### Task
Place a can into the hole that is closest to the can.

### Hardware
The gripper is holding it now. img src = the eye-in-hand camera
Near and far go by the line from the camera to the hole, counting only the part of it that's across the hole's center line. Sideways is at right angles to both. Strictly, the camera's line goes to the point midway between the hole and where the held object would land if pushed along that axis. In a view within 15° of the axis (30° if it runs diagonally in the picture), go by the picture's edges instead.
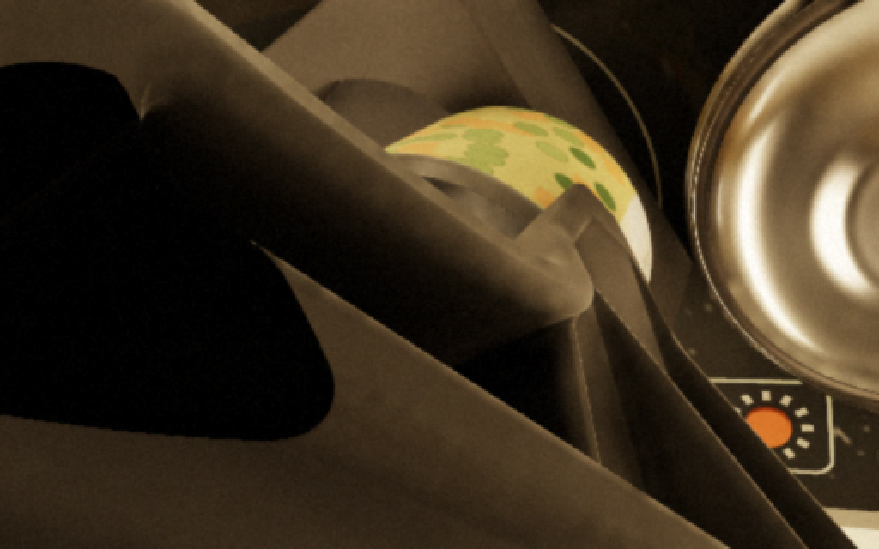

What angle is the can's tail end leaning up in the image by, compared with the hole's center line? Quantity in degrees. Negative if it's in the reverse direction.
2
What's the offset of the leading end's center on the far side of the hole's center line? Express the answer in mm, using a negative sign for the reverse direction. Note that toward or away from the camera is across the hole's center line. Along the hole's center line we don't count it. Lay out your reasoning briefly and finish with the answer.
Leading end at (503, 251), hole at (375, 220)
Gap along the axis ≈ 3.6 mm
Pushed straight in, it lands at (508, 245)
Its miss has a component of 78.2 px towards the camera
Scale that way ≈ 3.7 px/mm
Offset = 78.2 / 3.7 = 21.1 mm
Final answer: -21.1
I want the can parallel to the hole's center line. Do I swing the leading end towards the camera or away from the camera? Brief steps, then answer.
If it were straight, the can would be seen about 30° from end-on
It's seen about 24° from end-on
Its tail end leans 30 - 24 = 6° towards the camera, so its leading end points away from the camera
Final answer: Towards
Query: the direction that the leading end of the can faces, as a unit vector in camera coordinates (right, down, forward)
[0.34, -0.33, 0.88]
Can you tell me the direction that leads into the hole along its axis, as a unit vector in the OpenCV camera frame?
[0.38, -0.41, 0.83]
